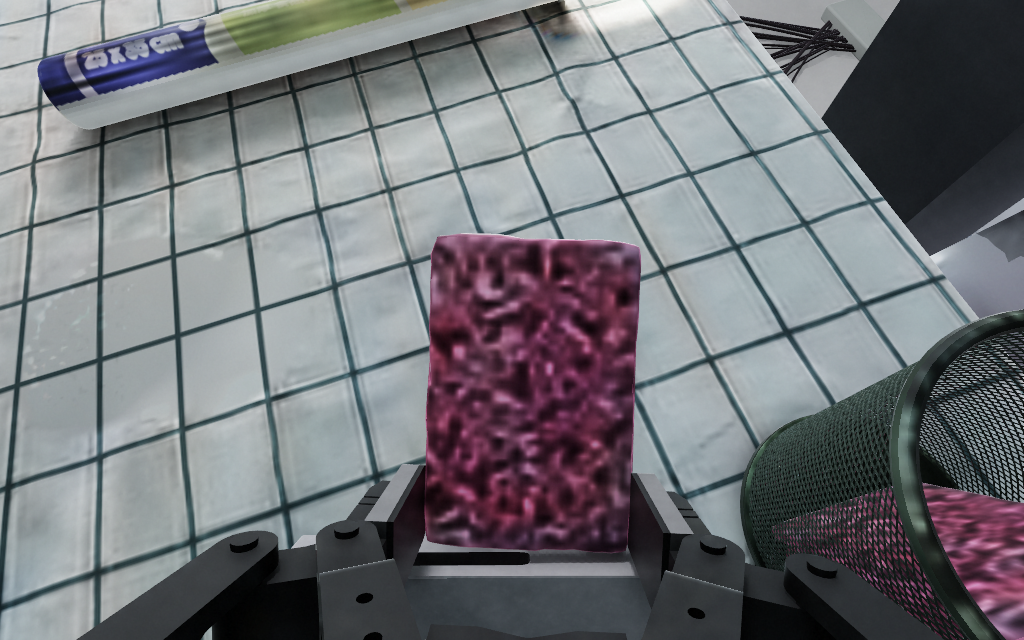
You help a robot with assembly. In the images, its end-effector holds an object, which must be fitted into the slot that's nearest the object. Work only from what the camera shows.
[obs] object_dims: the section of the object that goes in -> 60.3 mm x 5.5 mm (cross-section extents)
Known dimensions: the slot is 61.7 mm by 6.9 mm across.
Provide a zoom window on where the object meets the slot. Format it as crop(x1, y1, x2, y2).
crop(240, 30, 850, 640)
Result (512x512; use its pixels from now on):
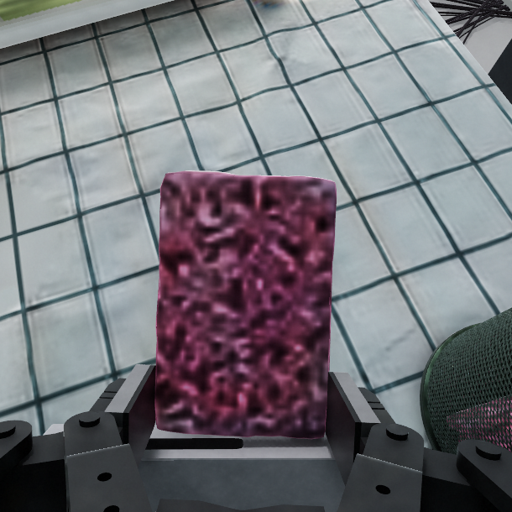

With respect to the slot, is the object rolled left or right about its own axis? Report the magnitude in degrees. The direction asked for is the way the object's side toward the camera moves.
1° right

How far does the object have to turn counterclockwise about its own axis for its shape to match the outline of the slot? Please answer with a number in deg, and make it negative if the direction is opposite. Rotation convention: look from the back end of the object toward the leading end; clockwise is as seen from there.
-1

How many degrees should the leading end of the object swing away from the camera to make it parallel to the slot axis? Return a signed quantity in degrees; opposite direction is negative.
4

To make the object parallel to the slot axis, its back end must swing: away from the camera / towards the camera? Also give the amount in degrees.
4° towards

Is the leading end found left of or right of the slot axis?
Right

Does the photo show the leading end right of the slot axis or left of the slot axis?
Right

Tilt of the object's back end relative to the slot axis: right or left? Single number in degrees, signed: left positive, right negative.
-4

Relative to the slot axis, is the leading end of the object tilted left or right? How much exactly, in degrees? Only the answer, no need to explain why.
4° left

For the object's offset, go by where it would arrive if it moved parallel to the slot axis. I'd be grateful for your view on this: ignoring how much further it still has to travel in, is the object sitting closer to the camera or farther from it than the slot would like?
closer

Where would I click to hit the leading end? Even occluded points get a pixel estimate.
(240, 435)

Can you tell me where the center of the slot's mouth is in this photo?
(156, 443)

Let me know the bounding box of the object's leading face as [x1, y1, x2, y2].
[160, 429, 323, 441]

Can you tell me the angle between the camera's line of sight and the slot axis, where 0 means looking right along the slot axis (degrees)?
60

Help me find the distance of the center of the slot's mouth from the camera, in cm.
16.5 cm

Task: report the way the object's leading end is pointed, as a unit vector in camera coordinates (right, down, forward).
[-0.03, 1.00, 0.02]

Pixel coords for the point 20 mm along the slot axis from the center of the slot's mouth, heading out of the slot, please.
(153, 389)

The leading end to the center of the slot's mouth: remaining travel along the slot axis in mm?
3.1 mm

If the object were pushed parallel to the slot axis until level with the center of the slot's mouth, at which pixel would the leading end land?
(240, 443)

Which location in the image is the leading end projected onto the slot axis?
(155, 435)
